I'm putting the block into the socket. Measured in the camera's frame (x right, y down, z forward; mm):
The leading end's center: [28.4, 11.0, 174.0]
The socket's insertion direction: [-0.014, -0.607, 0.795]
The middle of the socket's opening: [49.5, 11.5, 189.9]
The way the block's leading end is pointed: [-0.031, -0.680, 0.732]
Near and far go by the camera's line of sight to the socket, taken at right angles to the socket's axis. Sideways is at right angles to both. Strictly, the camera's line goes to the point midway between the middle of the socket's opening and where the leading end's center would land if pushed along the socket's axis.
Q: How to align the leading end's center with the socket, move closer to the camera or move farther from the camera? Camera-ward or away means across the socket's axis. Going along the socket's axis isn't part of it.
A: farther
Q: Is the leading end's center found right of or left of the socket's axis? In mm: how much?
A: 16.9 mm left
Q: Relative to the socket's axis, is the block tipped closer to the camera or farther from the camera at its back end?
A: farther
